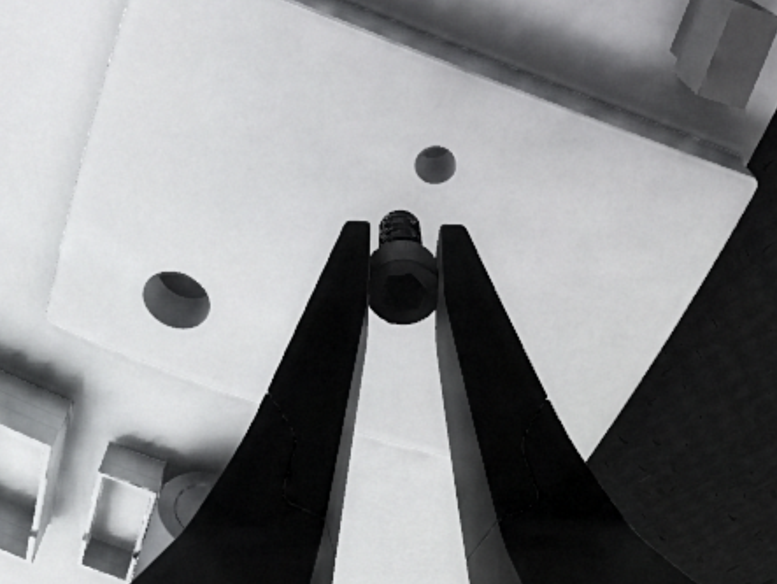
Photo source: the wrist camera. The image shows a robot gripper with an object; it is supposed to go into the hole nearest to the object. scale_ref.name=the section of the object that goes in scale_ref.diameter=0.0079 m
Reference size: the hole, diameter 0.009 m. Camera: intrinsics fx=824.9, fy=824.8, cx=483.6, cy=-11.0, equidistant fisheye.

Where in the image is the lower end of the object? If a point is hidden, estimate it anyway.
x=399, y=227

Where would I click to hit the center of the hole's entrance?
x=435, y=165

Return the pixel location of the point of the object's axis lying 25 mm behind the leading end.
x=402, y=284

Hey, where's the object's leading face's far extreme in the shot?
x=401, y=246

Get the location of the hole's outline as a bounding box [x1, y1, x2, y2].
[415, 146, 456, 183]

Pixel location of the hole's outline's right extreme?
x=456, y=164

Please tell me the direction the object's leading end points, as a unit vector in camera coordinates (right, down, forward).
[-0.12, -0.10, 0.99]

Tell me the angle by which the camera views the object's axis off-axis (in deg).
22°

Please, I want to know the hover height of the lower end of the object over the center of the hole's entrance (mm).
24.6 mm

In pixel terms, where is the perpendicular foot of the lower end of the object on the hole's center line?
x=441, y=219

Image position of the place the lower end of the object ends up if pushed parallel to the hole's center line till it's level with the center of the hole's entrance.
x=398, y=173

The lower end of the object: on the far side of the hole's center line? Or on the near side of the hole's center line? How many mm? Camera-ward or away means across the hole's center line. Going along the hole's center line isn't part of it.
Far side, 1.4 mm

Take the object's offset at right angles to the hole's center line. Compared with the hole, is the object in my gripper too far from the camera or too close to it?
It's too far from the camera.

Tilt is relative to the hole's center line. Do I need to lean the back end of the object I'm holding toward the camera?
No.

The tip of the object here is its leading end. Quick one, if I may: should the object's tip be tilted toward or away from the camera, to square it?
Toward

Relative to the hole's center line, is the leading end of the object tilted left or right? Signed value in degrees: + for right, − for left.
-1
